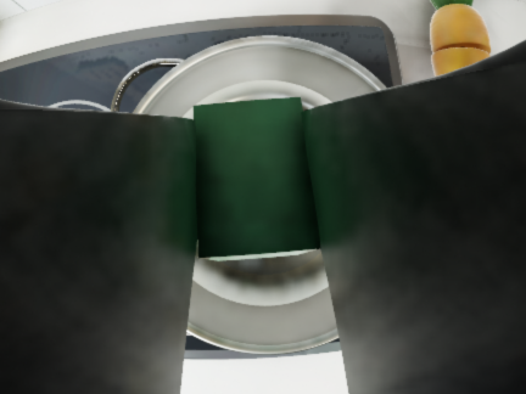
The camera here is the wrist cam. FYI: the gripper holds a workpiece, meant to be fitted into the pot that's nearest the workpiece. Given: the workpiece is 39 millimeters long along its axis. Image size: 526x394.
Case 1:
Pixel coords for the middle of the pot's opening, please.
x=274, y=199

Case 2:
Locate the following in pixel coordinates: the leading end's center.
x=253, y=204

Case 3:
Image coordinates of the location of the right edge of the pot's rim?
x=422, y=197

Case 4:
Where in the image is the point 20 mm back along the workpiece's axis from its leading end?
x=253, y=190

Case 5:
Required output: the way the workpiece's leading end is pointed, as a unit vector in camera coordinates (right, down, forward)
[0.08, 0.26, 0.96]

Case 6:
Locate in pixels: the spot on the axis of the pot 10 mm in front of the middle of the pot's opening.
x=276, y=200

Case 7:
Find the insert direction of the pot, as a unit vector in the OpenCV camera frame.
[0.07, 0.00, 1.00]

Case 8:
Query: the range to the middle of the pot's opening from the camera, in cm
11.6 cm

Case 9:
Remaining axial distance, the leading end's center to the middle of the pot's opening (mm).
Hard to tell from nearly end-on: roughly 0 to 9 mm. A side view would settle it.

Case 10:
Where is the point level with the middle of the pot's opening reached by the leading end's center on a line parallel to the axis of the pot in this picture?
x=253, y=203

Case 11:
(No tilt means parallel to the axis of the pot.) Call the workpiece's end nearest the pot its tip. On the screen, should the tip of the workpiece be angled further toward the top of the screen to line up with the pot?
Yes

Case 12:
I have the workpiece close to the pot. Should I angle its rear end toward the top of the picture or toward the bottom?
Bottom

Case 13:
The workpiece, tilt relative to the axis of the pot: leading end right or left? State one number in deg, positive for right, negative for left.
1.0

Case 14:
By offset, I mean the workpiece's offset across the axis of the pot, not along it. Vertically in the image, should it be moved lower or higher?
Higher

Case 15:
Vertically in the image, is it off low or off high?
Low

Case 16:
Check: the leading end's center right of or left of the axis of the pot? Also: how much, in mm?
7 mm left

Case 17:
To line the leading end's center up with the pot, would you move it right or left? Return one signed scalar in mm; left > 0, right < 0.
-7
